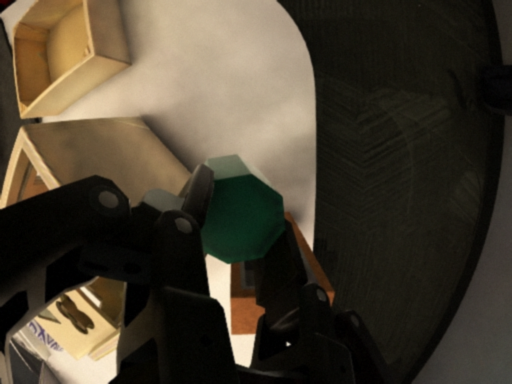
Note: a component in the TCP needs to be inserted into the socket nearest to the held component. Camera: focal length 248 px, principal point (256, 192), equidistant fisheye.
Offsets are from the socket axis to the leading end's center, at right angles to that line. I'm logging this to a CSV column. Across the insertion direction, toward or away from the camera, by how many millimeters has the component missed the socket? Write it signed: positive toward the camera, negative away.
21.5
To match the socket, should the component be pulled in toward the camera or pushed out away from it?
Pushed out
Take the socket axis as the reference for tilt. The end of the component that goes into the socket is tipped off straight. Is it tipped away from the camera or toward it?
away
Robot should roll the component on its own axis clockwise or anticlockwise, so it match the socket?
clockwise
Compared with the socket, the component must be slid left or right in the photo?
Right
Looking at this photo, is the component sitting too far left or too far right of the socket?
It's sitting too far left.
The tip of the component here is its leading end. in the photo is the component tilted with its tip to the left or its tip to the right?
right
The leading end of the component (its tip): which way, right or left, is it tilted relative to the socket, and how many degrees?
Right, 7°
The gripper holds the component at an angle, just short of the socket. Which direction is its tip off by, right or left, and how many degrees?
Right, 7 degrees
